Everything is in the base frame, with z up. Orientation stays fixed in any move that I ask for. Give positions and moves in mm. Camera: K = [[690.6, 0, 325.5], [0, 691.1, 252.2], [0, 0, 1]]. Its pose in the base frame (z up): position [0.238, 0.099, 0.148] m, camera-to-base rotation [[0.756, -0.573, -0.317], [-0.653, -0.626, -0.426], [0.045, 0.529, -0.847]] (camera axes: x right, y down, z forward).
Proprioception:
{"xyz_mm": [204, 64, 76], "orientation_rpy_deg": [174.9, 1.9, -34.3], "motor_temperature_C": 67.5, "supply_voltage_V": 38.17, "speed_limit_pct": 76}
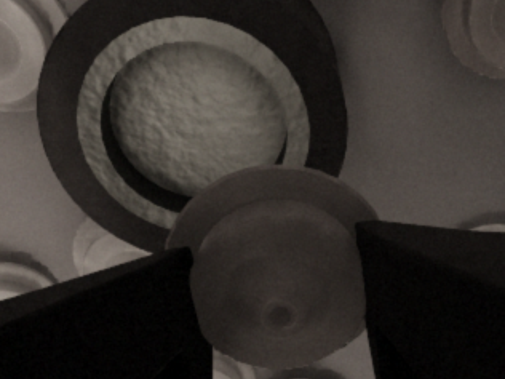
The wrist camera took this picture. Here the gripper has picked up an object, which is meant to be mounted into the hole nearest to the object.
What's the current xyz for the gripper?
[204, 64, 76]

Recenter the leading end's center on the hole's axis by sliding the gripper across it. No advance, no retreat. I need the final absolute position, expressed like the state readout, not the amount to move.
[195, 76, 76]

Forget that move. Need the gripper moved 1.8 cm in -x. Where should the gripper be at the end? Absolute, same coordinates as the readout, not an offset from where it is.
[186, 64, 76]

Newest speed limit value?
76%
